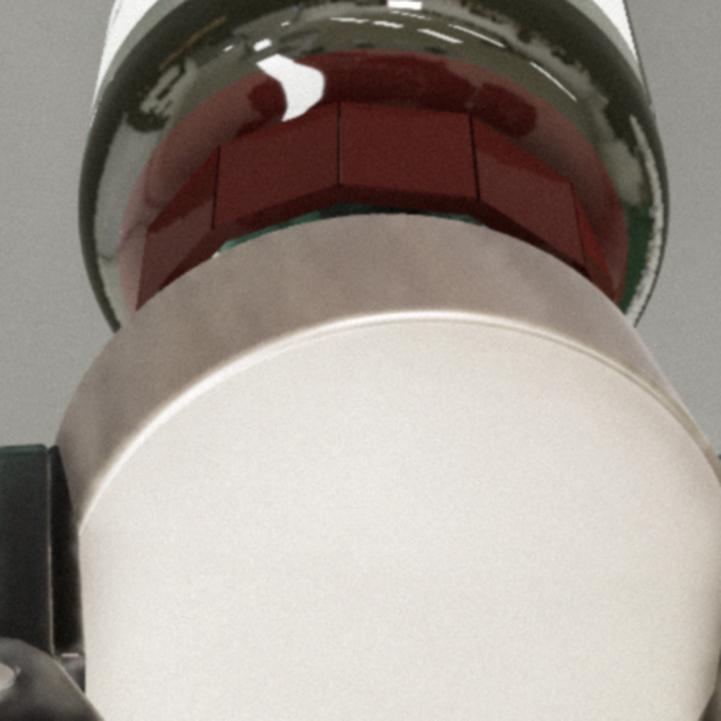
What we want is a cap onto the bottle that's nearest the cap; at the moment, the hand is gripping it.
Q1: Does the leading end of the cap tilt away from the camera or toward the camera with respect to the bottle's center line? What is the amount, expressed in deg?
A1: Away, 9°
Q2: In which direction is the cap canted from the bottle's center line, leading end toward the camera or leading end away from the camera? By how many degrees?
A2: Away, 9°
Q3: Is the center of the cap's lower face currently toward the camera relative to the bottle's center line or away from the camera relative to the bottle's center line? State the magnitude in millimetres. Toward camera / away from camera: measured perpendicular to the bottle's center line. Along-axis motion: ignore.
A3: Toward, 6.1 mm
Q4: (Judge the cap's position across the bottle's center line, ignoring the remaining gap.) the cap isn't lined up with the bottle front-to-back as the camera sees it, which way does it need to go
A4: back, away from the camera
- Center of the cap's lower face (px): (362, 501)
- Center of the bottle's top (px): (372, 391)
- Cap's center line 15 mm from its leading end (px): (393, 604)
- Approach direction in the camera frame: [0.10, -0.57, 0.81]
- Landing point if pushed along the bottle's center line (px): (359, 342)
